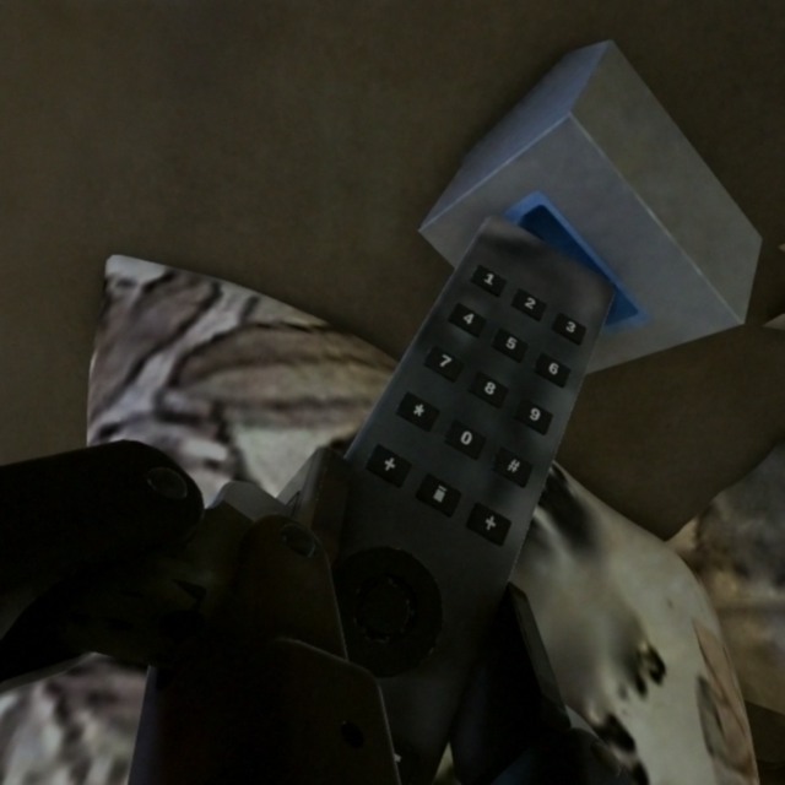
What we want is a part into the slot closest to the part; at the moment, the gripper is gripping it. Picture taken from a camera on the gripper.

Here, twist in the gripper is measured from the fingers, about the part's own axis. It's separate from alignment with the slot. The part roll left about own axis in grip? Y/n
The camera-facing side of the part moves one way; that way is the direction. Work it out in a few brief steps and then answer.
Across its leading end, its midline runs from x=478, y=233 to x=598, y=304
Square in the fingers, that would run from x=485, y=225 to x=590, y=310
So it's rolled about 11° left
So: yes
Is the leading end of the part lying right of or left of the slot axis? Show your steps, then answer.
Leading end at x=538, y=268, slot at x=564, y=274
Gap along the axis ≈ 1.5 mm
Pushed straight in, it lands at x=540, y=265
Its miss has a component of 25.3 px left
Scale that way ≈ 3.35 px/mm
Offset = 25.3 / 3.35 = 7.6 mm
So: left
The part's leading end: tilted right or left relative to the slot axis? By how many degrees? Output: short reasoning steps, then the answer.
Leading end at x=538, y=268
50 mm back along its center line: x=480, y=393
If it were straight, that would be at x=478, y=391
The difference has a component of 3.3 px right
At about 3.87 px/mm, that's 3.3 / 3.87 = 0.9 mm
Its back end leans asin(0.9 / 50) = 1° that way, so its leading end points left
So: left, 1°
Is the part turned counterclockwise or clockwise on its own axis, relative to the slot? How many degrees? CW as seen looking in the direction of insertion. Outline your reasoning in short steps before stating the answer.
Across its leading end, its midline runs from x=478, y=233 to x=598, y=304
Matched to the slot, that would run from x=491, y=219 to x=582, y=314
So it's rolled about 19° counterclockwise
So: counterclockwise, 19°
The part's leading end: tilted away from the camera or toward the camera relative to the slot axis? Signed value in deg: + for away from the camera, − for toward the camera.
0
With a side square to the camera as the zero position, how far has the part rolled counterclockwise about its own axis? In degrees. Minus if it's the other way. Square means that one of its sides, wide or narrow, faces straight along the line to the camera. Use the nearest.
-10
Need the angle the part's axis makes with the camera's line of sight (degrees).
43°
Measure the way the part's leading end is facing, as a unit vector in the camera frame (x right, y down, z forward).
[0.42, -0.75, 0.51]
